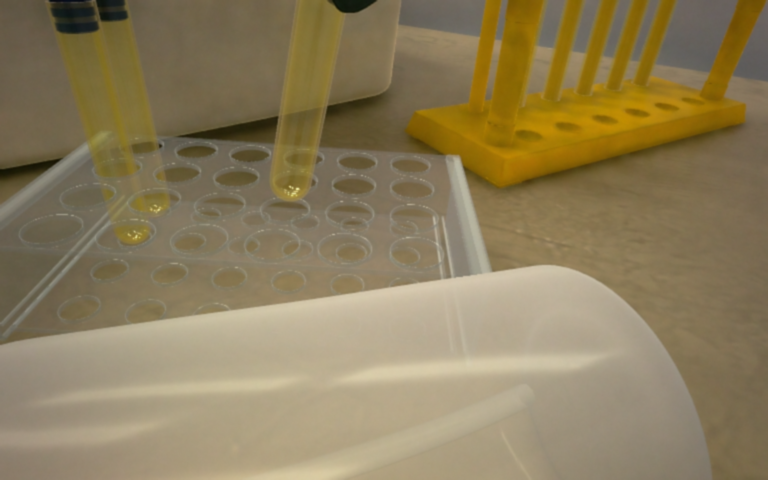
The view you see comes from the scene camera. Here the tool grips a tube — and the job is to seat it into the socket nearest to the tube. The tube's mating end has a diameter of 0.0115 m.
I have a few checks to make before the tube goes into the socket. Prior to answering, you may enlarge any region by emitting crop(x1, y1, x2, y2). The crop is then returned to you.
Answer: crop(220, 30, 420, 230)
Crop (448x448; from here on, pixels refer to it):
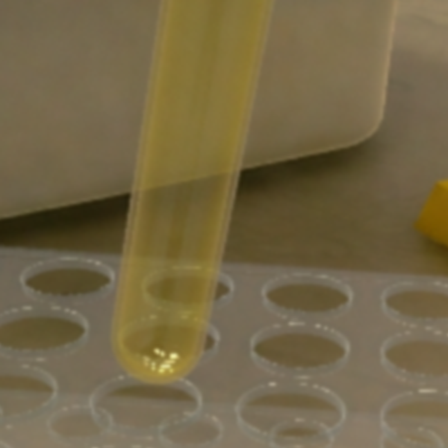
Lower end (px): (150, 379)
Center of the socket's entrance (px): (146, 399)
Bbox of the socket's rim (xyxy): [91, 374, 199, 426]
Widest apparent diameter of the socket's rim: 108 px
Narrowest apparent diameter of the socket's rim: 52 px
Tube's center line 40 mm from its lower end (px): (207, 56)
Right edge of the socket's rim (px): (199, 398)
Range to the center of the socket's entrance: 14.6 cm
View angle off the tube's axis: 65°
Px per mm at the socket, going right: 7.9
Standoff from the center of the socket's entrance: 3.0 mm
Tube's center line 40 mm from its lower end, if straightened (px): (136, 51)
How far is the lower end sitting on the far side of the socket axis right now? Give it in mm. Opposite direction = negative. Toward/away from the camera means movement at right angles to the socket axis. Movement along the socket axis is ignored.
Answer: 0.0
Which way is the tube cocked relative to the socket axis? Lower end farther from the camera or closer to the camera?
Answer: Closer
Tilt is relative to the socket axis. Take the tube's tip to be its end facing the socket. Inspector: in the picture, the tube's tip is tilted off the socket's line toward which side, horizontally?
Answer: Left
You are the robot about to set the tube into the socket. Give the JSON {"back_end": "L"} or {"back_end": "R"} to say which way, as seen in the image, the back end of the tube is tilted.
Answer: {"back_end": "R"}
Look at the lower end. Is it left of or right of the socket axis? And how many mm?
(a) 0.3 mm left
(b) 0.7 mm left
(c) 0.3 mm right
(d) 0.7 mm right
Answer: d
